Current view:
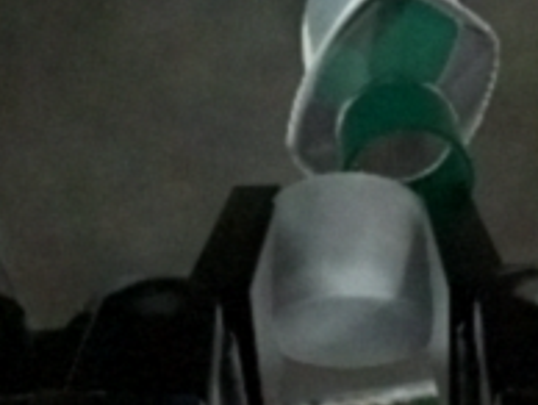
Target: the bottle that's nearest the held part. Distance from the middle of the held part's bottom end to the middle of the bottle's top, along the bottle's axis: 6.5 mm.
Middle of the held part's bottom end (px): [345, 219]
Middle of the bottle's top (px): [407, 183]
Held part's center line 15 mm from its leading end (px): [350, 311]
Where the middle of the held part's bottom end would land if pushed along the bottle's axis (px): [345, 196]
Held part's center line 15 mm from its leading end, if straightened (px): [348, 282]

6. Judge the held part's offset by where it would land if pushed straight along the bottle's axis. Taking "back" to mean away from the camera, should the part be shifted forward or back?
forward

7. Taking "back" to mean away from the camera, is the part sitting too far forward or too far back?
too far back

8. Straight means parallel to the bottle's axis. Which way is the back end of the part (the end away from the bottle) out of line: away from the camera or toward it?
Away from the camera

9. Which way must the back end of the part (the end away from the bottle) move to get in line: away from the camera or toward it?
Toward it
